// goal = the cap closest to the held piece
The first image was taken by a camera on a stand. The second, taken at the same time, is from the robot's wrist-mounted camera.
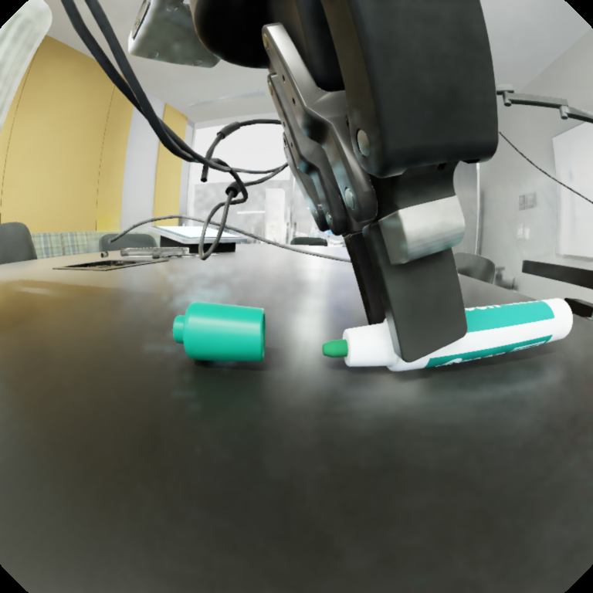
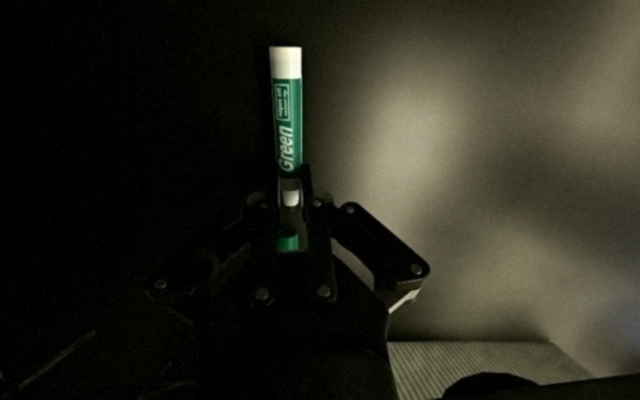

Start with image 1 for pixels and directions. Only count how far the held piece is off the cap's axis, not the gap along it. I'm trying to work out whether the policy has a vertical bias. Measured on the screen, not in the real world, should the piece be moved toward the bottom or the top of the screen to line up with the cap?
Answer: Top
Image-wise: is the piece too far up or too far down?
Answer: Too far down
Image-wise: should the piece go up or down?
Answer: Up
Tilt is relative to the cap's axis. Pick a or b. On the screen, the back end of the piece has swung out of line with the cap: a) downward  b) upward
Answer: b
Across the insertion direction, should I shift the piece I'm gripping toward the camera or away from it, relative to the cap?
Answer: I should shift it away from the camera.
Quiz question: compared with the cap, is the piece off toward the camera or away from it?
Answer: Toward it
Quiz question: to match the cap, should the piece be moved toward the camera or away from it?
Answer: Away from it
